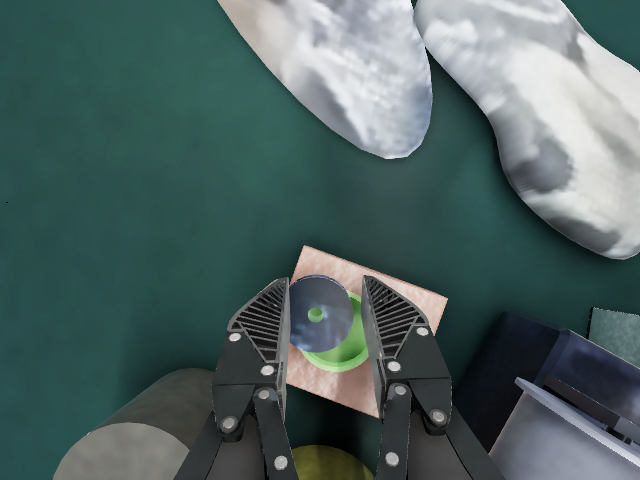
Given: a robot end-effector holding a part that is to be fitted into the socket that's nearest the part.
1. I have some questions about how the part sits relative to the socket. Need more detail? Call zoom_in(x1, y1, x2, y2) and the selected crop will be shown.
zoom_in(210, 200, 410, 400)
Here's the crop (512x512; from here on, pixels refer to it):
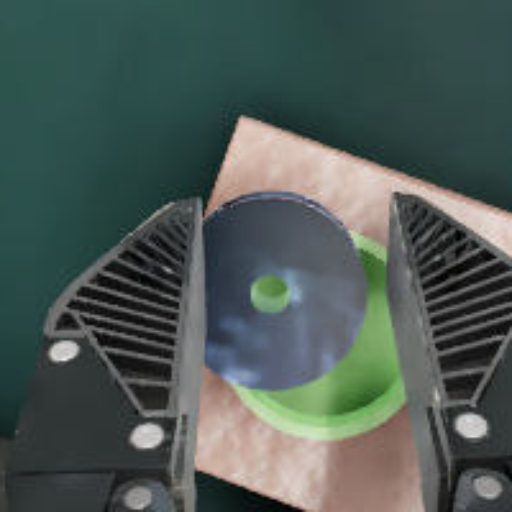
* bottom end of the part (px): (272, 280)
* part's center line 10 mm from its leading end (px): (270, 290)
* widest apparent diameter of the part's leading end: 182 px
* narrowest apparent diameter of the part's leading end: 179 px
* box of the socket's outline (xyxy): [230, 240, 417, 427]
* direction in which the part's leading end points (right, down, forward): [0.02, -0.02, 1.00]
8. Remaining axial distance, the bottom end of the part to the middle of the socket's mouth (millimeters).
Can't tell exactly from nearly end-on: roughly 3 to 27 mm. A side view would help.
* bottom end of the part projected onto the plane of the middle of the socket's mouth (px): (273, 274)
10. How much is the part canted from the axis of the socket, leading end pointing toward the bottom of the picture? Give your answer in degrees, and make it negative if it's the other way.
-2
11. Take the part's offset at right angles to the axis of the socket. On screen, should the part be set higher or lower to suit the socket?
lower
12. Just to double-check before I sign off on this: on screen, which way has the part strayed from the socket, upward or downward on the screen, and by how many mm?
Upward, 13.7 mm
